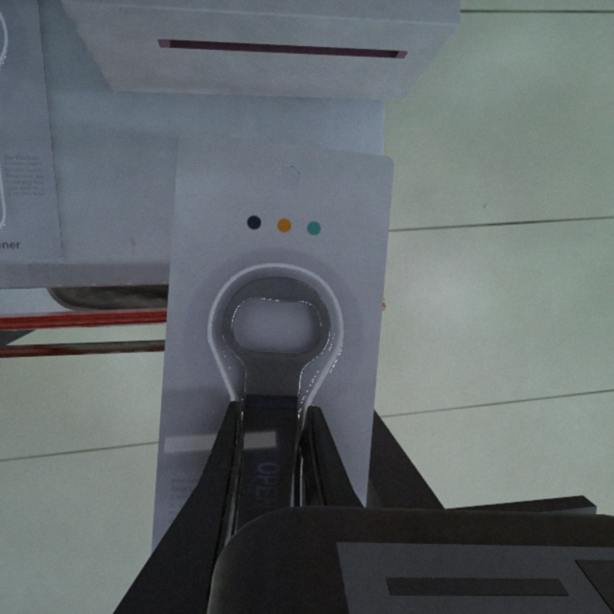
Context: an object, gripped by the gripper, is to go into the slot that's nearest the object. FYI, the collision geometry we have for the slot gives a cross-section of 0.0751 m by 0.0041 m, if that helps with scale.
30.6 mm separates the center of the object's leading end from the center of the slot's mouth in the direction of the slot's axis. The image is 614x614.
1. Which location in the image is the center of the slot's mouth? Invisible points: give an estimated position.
[287, 49]
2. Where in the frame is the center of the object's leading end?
[290, 144]
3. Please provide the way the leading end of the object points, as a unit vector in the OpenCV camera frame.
[0.08, -1.00, -0.03]
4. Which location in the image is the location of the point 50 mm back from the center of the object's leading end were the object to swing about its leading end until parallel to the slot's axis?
[295, 294]
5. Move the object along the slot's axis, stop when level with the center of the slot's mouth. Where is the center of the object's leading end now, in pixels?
[287, 53]
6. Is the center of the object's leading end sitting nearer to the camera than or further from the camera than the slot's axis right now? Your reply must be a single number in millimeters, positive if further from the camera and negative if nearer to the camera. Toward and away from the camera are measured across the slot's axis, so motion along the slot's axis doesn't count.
2
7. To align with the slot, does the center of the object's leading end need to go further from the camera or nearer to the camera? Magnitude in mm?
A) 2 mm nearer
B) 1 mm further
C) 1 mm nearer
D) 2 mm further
A
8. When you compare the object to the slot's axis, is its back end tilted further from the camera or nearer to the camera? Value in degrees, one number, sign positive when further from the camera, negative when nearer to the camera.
2.4
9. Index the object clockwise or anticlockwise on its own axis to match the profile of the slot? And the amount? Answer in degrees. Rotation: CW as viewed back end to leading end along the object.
clockwise, 0.5°
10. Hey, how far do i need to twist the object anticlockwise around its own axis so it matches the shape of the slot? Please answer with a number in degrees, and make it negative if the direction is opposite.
-0.5
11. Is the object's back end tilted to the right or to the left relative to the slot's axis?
left
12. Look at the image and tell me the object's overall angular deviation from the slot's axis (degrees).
6.7°
